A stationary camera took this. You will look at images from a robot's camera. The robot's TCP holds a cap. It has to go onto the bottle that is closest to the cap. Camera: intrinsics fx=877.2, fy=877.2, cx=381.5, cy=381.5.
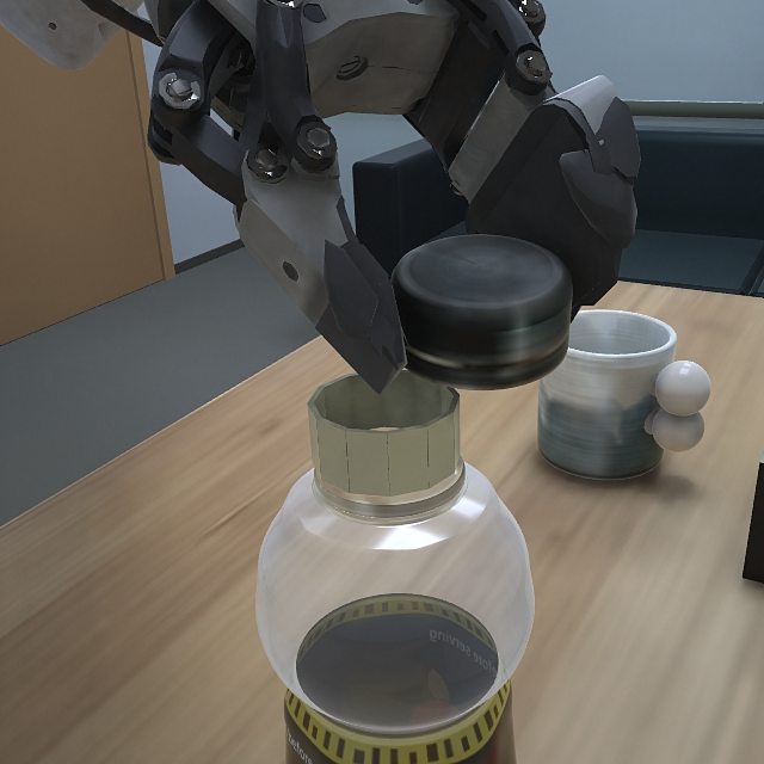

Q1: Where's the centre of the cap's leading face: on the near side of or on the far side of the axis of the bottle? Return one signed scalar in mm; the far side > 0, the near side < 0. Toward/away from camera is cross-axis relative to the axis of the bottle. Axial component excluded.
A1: 8
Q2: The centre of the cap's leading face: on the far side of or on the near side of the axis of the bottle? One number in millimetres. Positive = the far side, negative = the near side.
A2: 8
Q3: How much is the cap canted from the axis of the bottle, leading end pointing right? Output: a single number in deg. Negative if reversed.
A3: -0.8
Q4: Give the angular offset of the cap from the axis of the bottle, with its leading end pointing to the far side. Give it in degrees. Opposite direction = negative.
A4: 9.8
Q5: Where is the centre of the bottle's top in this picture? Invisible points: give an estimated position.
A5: [383, 398]
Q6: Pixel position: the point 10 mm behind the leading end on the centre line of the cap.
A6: [479, 304]
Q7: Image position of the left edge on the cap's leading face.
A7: [390, 343]
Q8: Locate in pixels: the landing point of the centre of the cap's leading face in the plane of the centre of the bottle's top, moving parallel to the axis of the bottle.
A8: [478, 383]
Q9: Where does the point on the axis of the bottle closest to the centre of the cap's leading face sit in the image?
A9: [381, 356]
